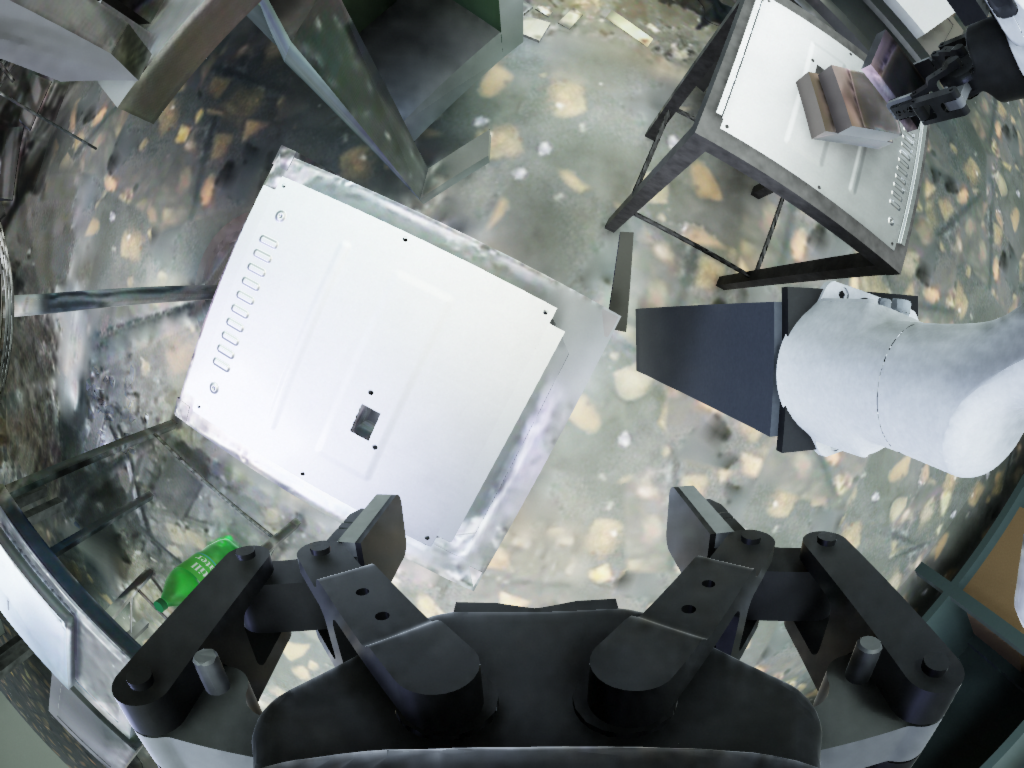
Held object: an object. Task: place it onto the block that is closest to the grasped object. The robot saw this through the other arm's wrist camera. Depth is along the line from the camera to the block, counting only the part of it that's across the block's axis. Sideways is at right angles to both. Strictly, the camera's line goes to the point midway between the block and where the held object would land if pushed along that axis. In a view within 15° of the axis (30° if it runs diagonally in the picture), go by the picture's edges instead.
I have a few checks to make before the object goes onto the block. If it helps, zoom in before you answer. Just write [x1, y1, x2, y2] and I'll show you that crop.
[790, 0, 950, 160]
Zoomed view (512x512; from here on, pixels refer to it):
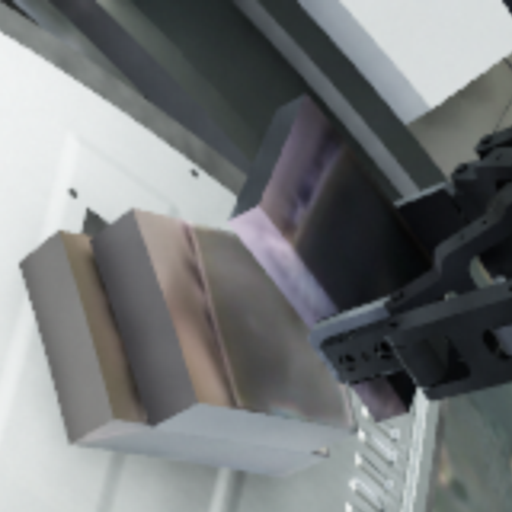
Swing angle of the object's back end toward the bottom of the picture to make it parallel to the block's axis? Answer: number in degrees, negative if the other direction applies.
-5
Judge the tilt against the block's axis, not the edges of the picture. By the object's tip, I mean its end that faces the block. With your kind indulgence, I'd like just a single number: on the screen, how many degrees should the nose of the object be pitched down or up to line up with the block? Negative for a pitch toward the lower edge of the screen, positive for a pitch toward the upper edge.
-5°
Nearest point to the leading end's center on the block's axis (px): [339, 272]
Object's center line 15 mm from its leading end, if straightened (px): [357, 245]
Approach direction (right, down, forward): [0.02, -0.14, 0.99]
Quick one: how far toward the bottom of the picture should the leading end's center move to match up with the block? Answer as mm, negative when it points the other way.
4.6
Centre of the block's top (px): [252, 321]
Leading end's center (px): [329, 260]
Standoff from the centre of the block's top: 50.5 mm
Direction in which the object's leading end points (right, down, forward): [-0.05, -0.19, 0.98]
